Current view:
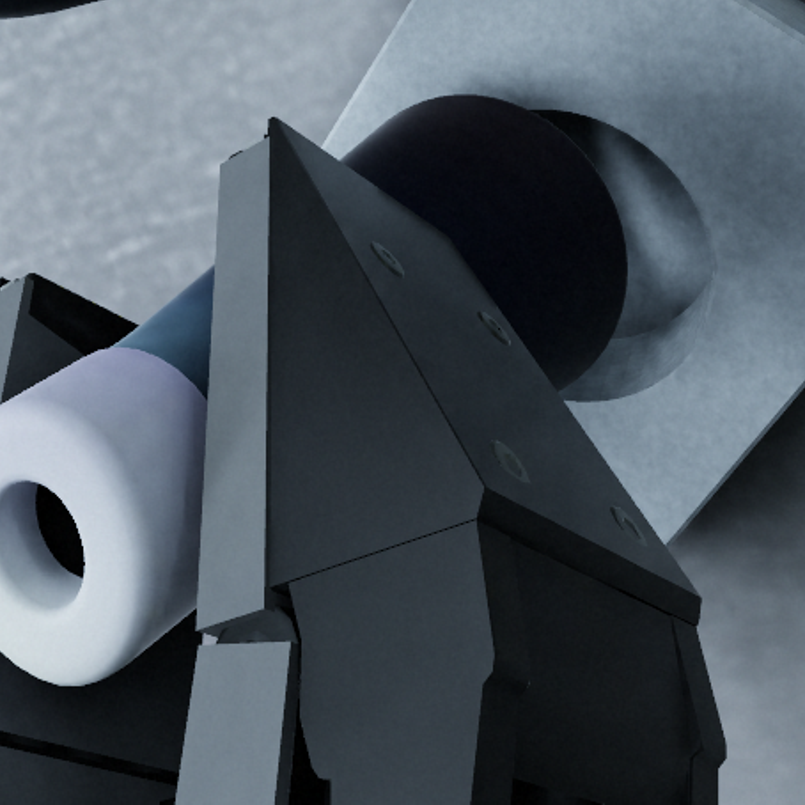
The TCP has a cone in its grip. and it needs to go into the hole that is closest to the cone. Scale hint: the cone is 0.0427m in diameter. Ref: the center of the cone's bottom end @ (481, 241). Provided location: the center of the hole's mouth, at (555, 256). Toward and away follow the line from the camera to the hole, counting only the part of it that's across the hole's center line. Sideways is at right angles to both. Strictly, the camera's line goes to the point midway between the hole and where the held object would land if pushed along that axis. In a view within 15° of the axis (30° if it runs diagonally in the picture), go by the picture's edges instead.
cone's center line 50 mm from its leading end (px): (310, 358)
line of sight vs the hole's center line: 25.5°
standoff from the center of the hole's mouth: 7.1 mm
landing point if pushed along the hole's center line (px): (493, 223)

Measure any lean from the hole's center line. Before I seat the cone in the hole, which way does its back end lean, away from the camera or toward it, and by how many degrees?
Toward the camera, by 3.2 degrees.

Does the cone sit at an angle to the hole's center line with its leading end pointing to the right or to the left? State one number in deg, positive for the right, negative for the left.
8.4

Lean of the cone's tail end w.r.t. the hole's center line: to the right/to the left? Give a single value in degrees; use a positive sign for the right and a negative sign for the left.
-8.4
